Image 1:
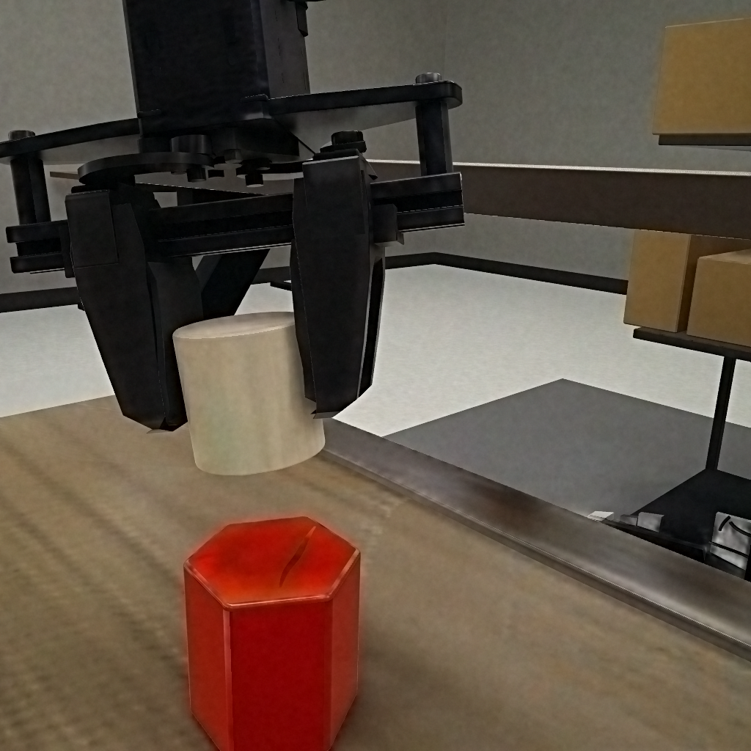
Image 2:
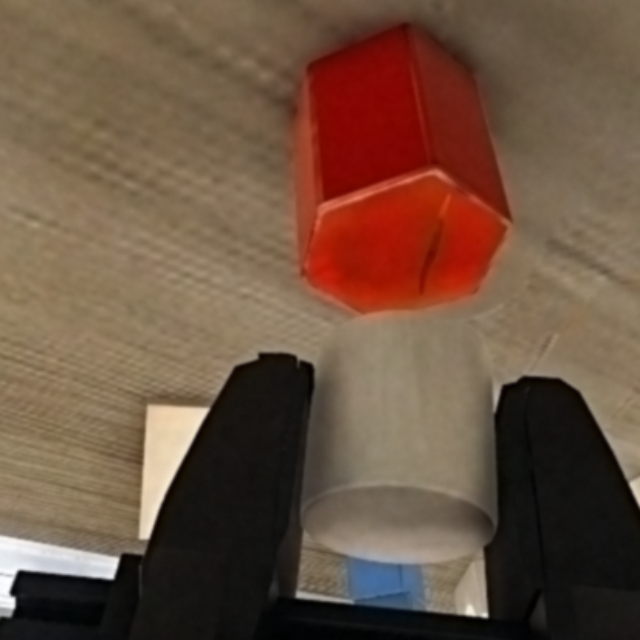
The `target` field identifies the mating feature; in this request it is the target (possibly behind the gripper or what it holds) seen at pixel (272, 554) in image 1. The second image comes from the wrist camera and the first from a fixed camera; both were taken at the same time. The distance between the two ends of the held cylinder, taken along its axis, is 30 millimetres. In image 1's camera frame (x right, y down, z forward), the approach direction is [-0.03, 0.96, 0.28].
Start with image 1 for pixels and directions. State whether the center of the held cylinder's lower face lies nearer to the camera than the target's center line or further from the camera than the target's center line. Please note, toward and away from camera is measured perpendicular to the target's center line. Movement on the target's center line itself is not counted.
Further
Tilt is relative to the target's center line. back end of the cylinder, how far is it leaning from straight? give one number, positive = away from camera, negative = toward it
+4.1°
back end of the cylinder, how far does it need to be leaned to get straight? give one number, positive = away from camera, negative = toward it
-4.1°
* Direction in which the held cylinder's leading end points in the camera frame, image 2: [0.12, -0.82, 0.56]
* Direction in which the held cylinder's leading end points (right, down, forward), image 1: [0.11, 0.97, 0.23]
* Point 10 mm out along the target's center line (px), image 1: [272, 516]
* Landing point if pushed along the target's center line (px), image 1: [262, 550]
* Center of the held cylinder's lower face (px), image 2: [402, 362]
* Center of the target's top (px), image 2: [401, 255]
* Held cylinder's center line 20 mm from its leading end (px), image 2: [398, 468]
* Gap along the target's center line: 0.0250 m
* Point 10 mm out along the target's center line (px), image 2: [408, 297]
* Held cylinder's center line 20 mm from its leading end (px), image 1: [247, 366]
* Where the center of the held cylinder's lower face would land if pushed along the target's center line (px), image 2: [387, 250]
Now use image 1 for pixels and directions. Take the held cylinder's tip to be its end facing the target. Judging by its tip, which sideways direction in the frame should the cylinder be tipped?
Left
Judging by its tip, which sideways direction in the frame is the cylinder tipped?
Right
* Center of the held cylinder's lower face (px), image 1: [261, 452]
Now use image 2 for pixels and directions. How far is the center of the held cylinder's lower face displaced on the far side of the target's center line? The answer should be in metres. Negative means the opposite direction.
-0.0021
